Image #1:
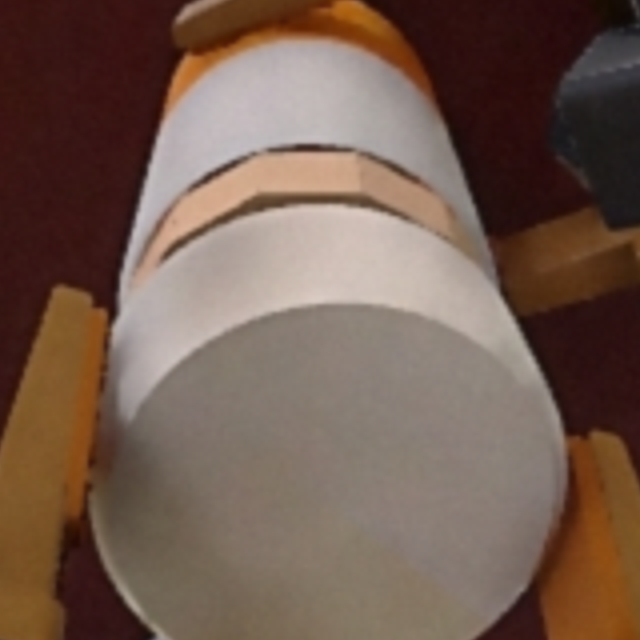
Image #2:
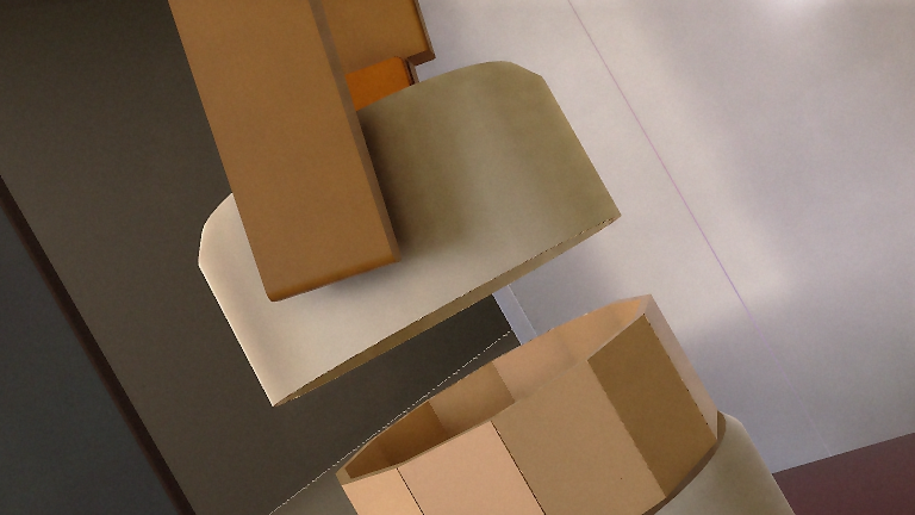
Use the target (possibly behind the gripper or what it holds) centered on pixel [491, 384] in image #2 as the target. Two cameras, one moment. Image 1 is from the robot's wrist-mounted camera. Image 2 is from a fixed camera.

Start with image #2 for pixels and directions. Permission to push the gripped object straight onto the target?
No. Tilt the gripped object's back end 4 deg nearer to the camera, pivoting on its leading end. Then push it straight on.
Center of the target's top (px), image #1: (312, 372)
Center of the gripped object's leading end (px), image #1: (313, 410)
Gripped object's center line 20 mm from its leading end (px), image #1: (330, 494)
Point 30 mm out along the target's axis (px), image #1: (317, 484)
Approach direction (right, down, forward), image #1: [-0.05, -0.29, 0.96]
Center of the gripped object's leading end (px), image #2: (449, 312)
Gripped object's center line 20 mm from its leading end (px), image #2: (378, 180)
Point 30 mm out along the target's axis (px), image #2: (377, 187)
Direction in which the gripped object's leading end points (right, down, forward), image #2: [0.48, 0.87, -0.08]
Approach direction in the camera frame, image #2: [0.50, 0.87, 0.00]
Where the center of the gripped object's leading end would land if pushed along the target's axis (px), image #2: (491, 384)
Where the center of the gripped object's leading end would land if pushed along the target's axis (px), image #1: (311, 372)

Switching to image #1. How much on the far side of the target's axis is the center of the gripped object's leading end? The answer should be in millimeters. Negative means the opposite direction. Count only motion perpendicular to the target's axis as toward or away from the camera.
0.0
